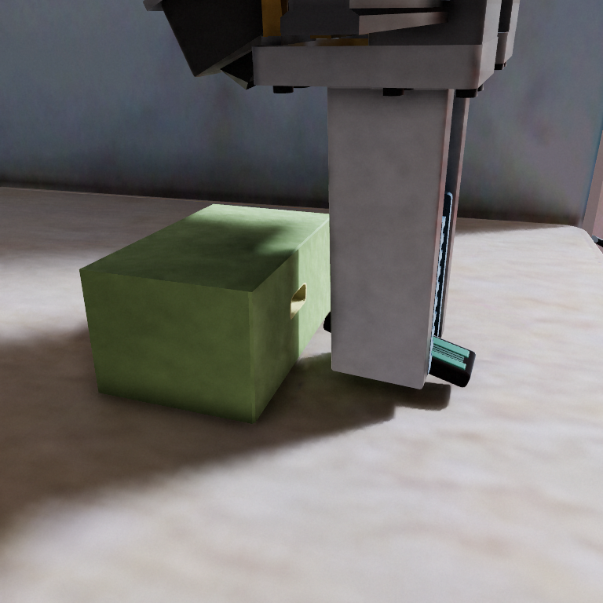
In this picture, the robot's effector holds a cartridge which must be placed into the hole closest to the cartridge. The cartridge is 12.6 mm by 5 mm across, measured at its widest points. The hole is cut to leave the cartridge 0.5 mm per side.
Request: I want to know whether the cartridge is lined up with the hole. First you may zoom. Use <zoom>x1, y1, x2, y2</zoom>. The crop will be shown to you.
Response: <zoom>210, 140, 520, 450</zoom>
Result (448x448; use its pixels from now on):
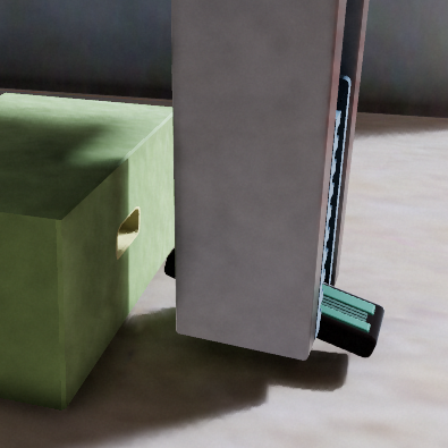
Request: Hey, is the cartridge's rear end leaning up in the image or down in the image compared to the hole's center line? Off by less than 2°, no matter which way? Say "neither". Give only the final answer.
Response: down
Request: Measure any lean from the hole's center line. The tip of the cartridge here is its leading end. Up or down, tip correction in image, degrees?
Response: Down 14°
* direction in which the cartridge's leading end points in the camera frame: [-0.90, -0.37, 0.23]
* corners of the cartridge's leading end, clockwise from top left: (188, 225), (183, 244), (160, 275), (165, 255)
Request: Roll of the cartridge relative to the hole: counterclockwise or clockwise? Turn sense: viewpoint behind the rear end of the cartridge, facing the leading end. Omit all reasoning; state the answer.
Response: counterclockwise
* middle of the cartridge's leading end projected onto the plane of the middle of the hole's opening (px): (128, 243)
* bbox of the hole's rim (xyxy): [117, 208, 139, 256]
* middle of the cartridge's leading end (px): (175, 250)
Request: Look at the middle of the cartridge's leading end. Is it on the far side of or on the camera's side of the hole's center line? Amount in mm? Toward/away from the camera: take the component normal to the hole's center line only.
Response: far side, 0.9 mm
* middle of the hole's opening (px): (128, 230)
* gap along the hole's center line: 9.4 mm
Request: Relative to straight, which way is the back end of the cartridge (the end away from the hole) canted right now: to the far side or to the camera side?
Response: Far side
